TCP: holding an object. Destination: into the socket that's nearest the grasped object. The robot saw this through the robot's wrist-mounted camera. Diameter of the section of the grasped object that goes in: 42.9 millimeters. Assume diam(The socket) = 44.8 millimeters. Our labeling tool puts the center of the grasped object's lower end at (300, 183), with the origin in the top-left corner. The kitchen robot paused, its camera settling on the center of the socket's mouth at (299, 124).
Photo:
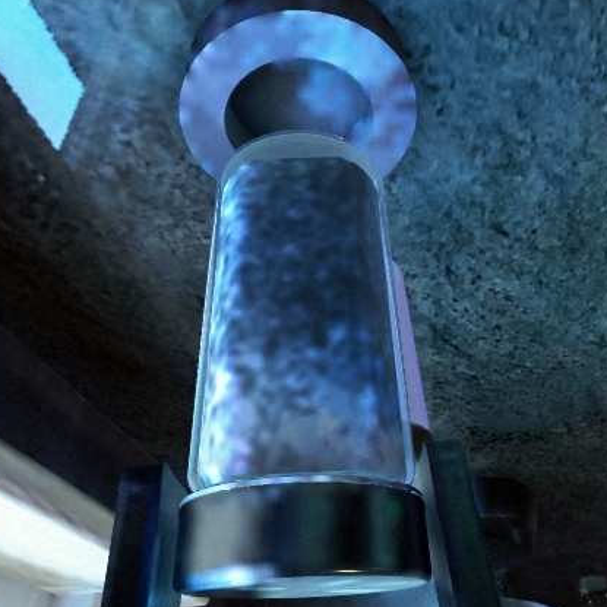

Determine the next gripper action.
Swing the object's rear end 8 deg nearer to the camera, pivoting on its leading end. Shift the object 3.2 mm further from the camera. Then guide it straight in.
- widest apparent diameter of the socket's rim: 150 px
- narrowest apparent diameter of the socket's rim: 122 px
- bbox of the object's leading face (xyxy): [220, 125, 379, 229]
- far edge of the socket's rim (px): (301, 180)
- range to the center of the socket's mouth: 17.9 cm
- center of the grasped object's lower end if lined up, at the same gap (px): (301, 192)
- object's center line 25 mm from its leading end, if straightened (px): (302, 255)
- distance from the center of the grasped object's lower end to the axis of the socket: 3.2 mm
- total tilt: 8 deg
